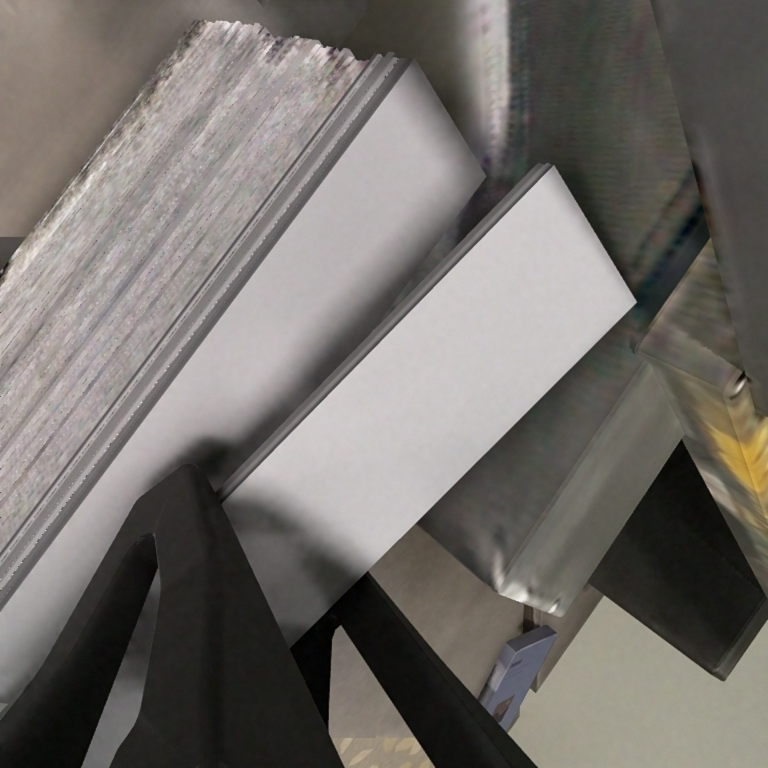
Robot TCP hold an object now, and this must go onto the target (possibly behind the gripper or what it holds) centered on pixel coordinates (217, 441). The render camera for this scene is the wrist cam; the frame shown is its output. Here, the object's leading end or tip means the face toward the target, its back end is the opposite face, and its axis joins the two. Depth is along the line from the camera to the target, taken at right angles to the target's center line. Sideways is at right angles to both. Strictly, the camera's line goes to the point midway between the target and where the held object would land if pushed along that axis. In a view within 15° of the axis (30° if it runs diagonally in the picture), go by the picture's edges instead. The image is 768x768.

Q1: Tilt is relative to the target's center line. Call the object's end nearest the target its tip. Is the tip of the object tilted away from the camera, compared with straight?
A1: Yes

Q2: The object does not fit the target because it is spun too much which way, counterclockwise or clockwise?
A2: clockwise

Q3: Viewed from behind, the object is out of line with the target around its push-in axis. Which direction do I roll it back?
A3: Counterclockwise

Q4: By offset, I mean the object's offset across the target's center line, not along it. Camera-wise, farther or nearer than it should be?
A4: Farther

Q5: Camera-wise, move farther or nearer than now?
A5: Nearer

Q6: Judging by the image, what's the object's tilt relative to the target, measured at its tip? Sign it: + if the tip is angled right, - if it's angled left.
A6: 12°
